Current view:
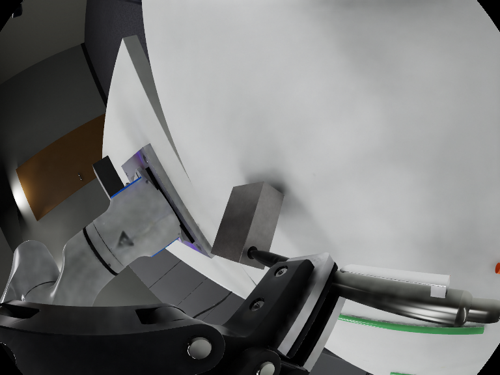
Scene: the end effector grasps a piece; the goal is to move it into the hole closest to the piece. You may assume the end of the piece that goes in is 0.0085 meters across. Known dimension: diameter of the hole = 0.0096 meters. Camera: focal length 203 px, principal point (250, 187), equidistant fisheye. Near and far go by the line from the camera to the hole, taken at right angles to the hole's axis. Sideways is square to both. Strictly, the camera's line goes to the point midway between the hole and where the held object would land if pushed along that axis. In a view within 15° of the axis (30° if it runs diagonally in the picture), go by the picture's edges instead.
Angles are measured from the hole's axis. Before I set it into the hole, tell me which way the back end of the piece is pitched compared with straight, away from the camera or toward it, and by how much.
Toward the camera by 17.0°
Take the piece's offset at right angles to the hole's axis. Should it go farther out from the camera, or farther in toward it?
Farther out from the camera, 1.9 mm.
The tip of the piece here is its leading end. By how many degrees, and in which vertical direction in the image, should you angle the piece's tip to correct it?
3.5° down
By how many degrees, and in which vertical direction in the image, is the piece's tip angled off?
3.5° up
